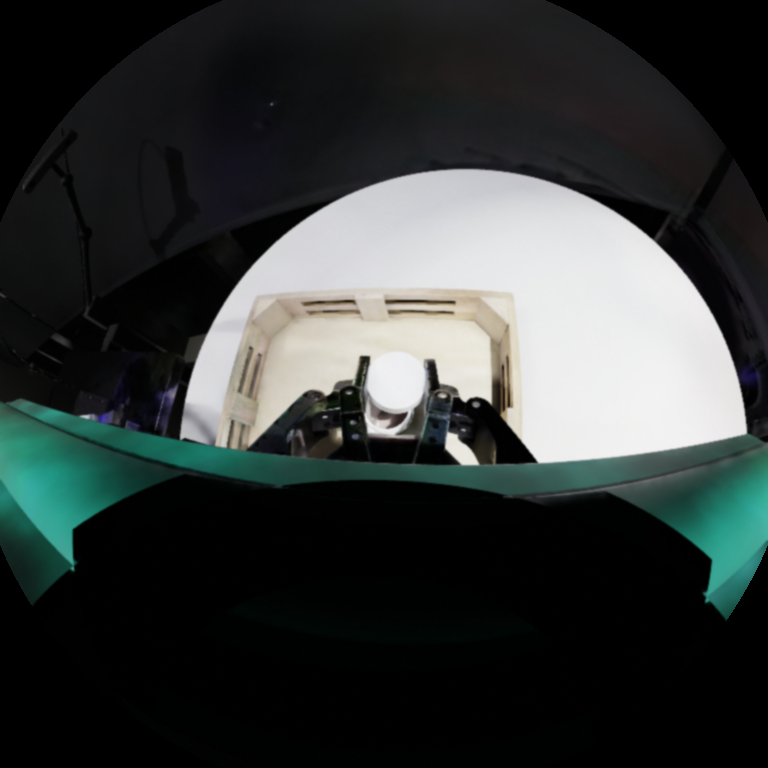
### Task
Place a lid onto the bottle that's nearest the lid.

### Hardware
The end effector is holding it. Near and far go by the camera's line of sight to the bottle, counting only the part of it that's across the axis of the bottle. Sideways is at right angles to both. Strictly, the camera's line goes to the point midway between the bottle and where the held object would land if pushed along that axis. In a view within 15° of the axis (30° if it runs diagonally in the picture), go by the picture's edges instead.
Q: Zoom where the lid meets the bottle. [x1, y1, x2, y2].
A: [360, 310, 510, 460]
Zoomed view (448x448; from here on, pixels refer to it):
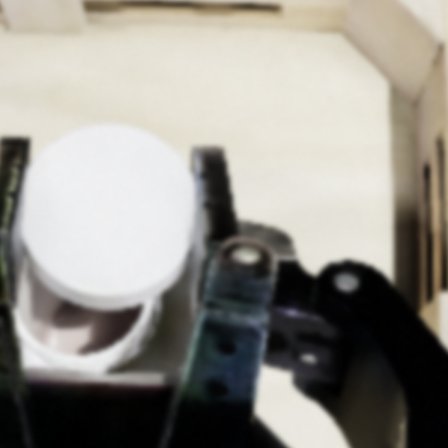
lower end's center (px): (108, 223)
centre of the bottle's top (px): (79, 289)
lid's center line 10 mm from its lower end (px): (109, 208)
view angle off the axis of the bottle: 17°
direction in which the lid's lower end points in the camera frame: [0.02, 0.32, 0.95]
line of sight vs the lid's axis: 19°
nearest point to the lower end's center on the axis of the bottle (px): (72, 278)
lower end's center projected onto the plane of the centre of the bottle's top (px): (113, 236)
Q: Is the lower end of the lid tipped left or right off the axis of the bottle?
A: left
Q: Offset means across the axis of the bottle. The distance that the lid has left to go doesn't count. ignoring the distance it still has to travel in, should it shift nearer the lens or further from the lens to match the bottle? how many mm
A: nearer the lens, 8.1 mm
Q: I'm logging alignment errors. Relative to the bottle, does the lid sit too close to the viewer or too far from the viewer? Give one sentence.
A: It sits too far from the viewer.
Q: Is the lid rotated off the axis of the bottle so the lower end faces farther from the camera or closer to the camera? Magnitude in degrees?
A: 3° farther
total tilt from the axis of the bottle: 8°
